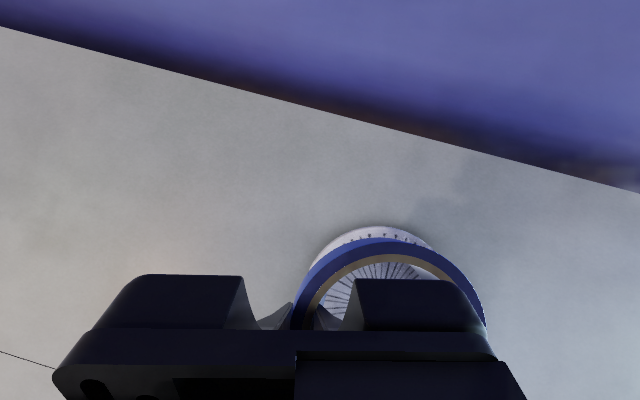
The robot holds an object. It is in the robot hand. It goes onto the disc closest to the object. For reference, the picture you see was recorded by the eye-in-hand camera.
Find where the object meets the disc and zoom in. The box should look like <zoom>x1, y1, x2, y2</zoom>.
<zoom>180, 30, 550, 400</zoom>
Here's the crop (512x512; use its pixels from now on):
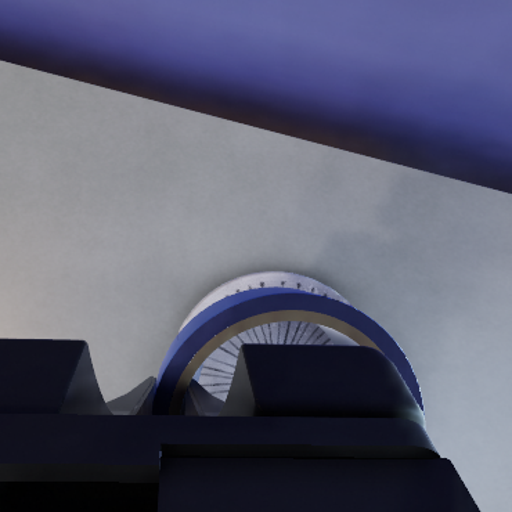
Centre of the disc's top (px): (277, 382)
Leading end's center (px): (273, 402)
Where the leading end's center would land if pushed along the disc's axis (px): (264, 389)
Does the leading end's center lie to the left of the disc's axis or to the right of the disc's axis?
Left
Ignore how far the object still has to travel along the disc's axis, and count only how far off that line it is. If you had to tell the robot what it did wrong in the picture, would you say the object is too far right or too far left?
I'd say it's too far left.
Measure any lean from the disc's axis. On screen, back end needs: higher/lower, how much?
Higher, 5°
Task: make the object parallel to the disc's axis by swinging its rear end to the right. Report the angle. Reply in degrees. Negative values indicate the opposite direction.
-4
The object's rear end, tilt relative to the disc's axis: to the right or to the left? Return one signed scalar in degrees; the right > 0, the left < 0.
4
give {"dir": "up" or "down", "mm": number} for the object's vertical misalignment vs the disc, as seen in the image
{"dir": "down", "mm": 3.1}
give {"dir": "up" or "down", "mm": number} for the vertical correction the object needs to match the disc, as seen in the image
{"dir": "up", "mm": 3.1}
